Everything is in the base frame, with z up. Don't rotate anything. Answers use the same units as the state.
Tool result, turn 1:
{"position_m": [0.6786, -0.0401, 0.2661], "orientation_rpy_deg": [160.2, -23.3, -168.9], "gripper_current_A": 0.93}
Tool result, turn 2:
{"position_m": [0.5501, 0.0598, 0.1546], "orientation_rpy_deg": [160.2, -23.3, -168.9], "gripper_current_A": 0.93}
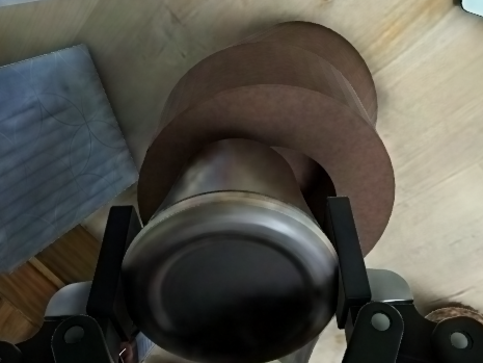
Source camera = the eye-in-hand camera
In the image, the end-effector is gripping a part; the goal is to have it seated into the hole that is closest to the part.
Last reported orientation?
[160.2, -23.3, -168.9]
